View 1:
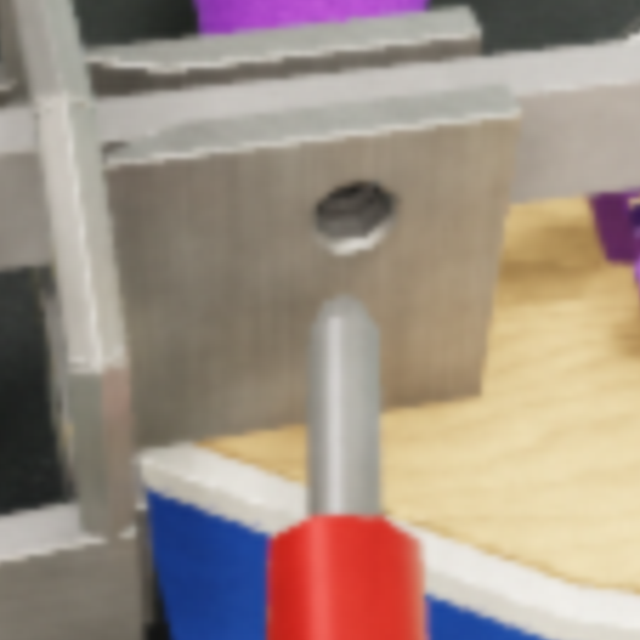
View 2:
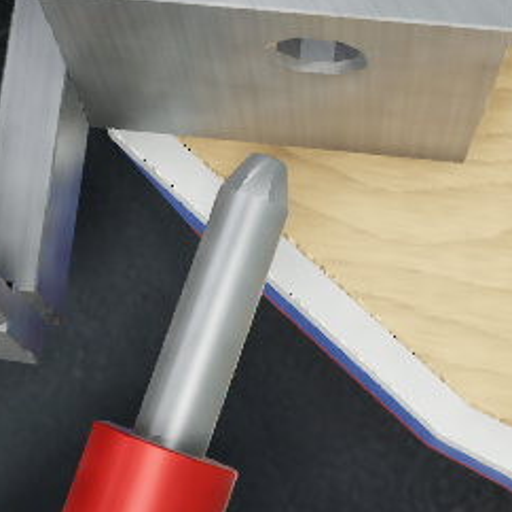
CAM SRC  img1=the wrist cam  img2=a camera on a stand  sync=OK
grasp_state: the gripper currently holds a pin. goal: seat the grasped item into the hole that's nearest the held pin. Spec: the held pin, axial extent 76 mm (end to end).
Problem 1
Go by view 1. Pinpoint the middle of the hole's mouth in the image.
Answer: [355, 216]
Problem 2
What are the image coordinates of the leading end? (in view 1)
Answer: [343, 305]
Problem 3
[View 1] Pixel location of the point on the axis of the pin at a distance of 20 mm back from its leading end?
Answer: [344, 448]
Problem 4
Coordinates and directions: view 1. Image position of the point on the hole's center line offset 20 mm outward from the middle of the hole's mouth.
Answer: [397, 334]
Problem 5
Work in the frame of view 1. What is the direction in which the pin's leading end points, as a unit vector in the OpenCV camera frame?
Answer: [0.00, -0.75, 0.66]
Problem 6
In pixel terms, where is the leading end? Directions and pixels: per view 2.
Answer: [269, 158]
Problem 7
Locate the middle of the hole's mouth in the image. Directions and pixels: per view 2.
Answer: [317, 55]
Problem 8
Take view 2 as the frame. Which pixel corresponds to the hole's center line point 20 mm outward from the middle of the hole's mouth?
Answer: [297, 231]
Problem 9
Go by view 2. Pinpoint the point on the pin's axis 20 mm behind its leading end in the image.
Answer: [209, 329]
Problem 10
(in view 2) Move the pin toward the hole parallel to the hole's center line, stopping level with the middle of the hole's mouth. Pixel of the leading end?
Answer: [280, 61]
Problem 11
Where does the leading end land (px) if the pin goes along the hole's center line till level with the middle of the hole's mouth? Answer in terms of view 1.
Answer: [321, 240]
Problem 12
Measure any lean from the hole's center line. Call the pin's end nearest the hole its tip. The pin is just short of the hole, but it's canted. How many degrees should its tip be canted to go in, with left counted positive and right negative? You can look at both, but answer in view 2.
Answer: +12.9°
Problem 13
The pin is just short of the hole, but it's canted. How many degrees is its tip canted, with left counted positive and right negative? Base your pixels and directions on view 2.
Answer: -12.9°
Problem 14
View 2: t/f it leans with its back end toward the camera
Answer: false
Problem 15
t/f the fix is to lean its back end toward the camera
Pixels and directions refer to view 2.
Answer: true
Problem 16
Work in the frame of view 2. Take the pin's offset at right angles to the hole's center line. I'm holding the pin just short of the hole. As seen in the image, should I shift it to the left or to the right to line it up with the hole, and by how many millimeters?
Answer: To the right, 4.0 mm
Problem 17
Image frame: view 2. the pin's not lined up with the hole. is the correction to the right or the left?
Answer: to the right
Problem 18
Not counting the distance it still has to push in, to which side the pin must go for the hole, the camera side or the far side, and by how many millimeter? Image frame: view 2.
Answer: To the camera side, 3.3 mm.
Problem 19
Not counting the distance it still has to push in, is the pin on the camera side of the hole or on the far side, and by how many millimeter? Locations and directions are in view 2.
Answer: On the far side, 3.3 mm.
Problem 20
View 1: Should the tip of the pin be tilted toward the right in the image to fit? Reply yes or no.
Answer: no
